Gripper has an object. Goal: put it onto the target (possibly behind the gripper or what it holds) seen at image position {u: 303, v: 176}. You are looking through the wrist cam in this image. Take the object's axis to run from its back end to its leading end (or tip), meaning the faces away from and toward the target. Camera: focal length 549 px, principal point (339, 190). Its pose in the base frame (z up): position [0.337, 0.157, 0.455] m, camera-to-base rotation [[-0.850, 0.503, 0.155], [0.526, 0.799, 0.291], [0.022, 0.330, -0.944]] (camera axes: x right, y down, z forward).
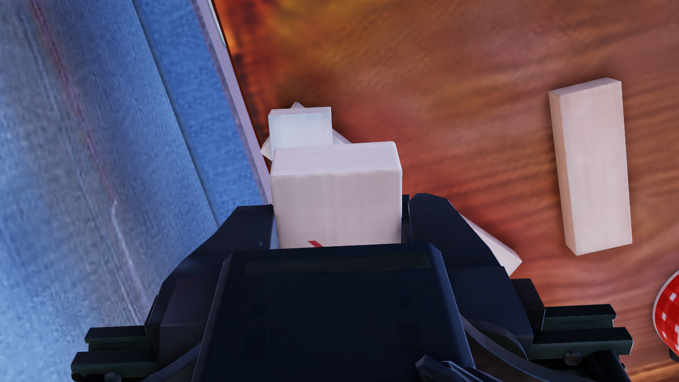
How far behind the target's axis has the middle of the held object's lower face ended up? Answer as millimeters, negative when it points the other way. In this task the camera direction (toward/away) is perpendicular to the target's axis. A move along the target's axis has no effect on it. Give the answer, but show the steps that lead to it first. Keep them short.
Leading end at (341, 245), target at (303, 176)
Gap along the axis ≈ 117.6 mm
Pushed straight on, it lands at (334, 139)
Its miss has a component of 38.1 px toward the viewer
Scale that way ≈ 2.02 px/mm
Offset = 38.1 / 2.02 = 18.9 mm
Answer: -18.9
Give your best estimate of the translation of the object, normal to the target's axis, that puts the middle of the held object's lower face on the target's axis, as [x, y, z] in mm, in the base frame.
[22.3, 7.4, 0.0]
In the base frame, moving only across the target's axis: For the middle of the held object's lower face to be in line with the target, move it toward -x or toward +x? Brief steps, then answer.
Move to the right ≈ -14.1 mm, along [-0.82, 0.57, 0.00]
Move away from the viewer ≈ 18.8 mm, along [0.57, 0.82, 0.00]
x: -14.1 × -0.82 + 18.8 × 0.57 = 22.3 mm
Answer: +x
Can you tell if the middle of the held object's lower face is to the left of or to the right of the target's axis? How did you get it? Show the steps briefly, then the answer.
Leading end at (341, 245), target at (303, 176)
Gap along the axis ≈ 117.6 mm
Pushed straight on, it lands at (334, 139)
Its miss has a component of 29.5 px to the right
Scale that way ≈ 2.1 px/mm
Offset = 29.5 / 2.1 = 14.0 mm
Answer: Right
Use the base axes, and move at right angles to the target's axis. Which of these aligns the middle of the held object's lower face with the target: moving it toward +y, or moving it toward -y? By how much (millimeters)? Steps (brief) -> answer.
Move to the right ≈ -14.1 mm, along [-0.82, 0.57, 0.00]
Move away from the viewer ≈ 18.8 mm, along [0.57, 0.82, 0.00]
y: -14.1 × 0.57 + 18.8 × 0.82 = 7.4 mm
Answer: +y, 7.4 mm
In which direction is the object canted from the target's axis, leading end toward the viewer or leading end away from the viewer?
Toward
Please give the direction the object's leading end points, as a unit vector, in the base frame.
[-0.10, -0.17, -0.98]
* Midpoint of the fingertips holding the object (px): (339, 225)
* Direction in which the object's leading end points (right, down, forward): [-0.02, -0.51, 0.86]
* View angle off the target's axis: 18°
